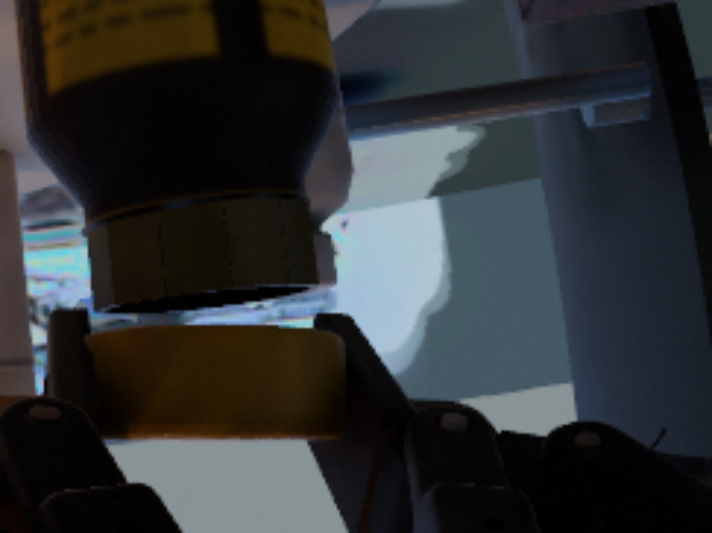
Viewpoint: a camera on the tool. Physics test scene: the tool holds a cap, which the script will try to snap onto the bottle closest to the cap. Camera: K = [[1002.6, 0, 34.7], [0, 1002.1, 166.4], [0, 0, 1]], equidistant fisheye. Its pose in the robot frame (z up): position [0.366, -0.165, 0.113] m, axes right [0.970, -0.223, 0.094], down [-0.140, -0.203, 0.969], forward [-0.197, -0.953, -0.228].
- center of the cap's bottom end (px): (212, 337)
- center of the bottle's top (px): (207, 302)
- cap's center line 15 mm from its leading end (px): (209, 432)
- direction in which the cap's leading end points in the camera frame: [0.04, -0.96, 0.27]
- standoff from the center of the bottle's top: 5.6 mm
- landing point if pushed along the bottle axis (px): (207, 302)

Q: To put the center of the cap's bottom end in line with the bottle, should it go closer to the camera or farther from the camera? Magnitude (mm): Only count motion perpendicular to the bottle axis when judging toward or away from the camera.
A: Hard to tell from this view: somewhere between 9.0 mm closer and 16.0 mm farther. I'd look again from closer, or from another side.

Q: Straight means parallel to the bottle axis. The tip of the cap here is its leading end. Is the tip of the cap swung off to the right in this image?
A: Yes.

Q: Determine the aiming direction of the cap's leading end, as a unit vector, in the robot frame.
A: [0.12, -0.07, -0.99]

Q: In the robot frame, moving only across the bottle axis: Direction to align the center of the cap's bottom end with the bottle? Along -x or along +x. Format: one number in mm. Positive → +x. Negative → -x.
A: 0.0

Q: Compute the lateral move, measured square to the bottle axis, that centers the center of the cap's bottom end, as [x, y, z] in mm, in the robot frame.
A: [0.0, 0.2, 0.0]

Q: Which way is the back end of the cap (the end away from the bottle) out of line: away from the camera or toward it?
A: Toward it

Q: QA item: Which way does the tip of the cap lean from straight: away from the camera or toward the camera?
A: The tip leans 4° away from the camera.

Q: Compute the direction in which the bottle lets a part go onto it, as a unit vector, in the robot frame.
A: [0.00, 0.00, -1.00]
